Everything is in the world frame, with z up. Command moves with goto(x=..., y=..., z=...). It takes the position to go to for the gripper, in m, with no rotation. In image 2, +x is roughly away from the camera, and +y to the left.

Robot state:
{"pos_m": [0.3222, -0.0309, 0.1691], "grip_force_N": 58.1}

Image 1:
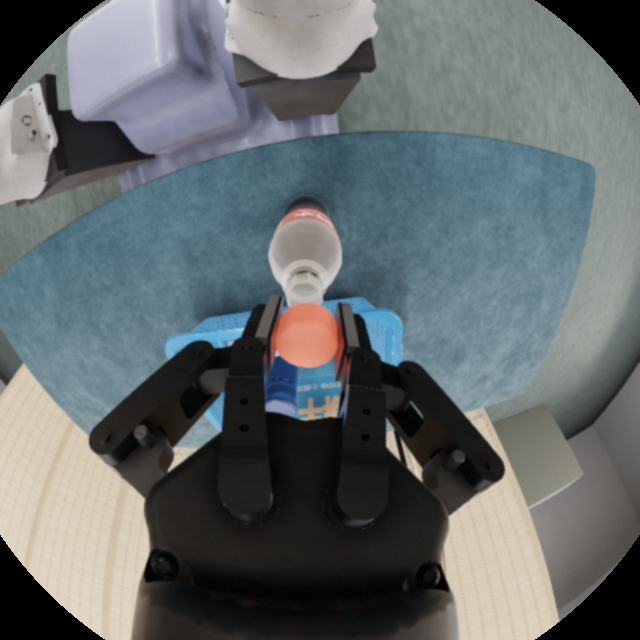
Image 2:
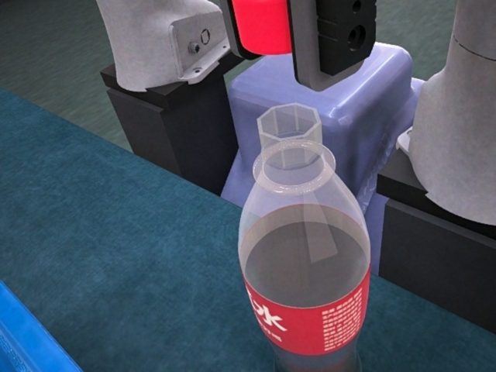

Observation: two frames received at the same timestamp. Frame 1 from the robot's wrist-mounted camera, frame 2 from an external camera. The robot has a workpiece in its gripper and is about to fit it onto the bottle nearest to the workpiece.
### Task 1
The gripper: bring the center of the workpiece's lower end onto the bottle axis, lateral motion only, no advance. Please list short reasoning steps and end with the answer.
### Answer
Now at [0.3222, -0.0309, 0.1691]
Move by [0.0003, 0.0027, 0.0000]
x: 0.3222 + 0.0003 = 0.3225
y: -0.0309 + 0.0027 = -0.0282
z: 0.1691 + 0.0000 = 0.1691
=> goto(x=0.3225, y=-0.0282, z=0.1691)
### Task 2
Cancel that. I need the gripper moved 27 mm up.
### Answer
goto(x=0.3222, y=-0.0309, z=0.1961)
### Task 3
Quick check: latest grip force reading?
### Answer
58.1 N
